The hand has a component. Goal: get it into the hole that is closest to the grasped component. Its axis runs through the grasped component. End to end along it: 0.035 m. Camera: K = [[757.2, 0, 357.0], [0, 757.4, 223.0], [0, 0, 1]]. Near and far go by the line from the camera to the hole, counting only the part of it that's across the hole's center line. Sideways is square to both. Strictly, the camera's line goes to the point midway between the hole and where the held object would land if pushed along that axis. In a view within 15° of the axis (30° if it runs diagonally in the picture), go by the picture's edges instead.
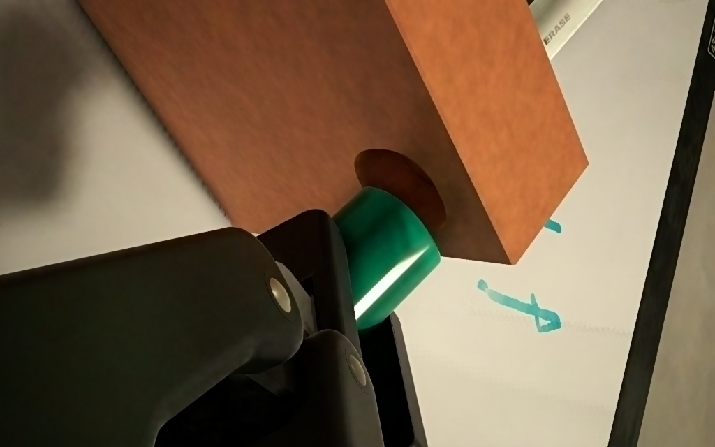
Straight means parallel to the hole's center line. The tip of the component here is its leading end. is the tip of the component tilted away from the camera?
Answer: no
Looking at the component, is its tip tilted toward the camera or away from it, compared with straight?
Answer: toward
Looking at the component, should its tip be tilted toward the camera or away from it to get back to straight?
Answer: away
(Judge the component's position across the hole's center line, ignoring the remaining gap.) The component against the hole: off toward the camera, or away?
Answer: away
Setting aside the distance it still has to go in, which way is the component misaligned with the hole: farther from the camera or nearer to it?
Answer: Farther
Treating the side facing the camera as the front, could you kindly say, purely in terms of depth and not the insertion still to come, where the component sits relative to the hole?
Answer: Behind it
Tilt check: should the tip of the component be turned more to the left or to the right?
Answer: left
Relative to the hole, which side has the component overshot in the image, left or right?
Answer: Right
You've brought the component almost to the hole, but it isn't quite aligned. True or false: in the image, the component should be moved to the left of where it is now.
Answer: True
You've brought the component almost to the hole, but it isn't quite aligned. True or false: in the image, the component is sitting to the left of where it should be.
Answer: False
